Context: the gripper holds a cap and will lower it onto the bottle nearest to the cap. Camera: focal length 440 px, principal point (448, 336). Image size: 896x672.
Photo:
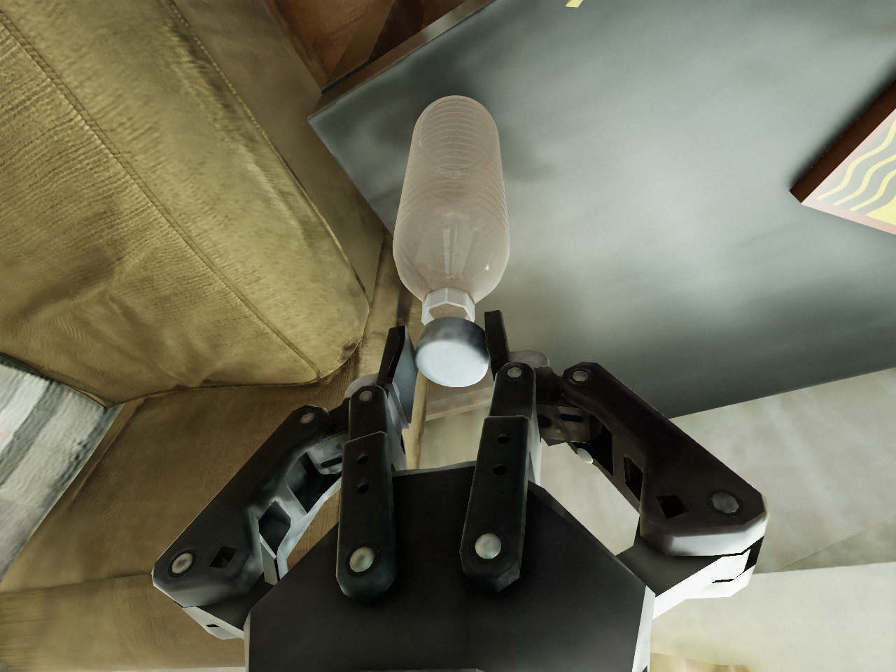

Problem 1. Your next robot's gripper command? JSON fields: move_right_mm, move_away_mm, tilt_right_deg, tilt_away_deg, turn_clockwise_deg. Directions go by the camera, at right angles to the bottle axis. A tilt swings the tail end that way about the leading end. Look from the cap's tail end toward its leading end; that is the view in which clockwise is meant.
{"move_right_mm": -3.5, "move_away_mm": 7.2, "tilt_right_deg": 10, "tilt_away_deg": 2, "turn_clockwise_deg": 0}
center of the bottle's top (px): (447, 320)
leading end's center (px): (455, 342)
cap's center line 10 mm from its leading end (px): (451, 360)
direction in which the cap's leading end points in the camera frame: [0.19, -0.70, 0.69]
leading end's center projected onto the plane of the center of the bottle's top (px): (455, 309)
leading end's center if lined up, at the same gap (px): (446, 353)
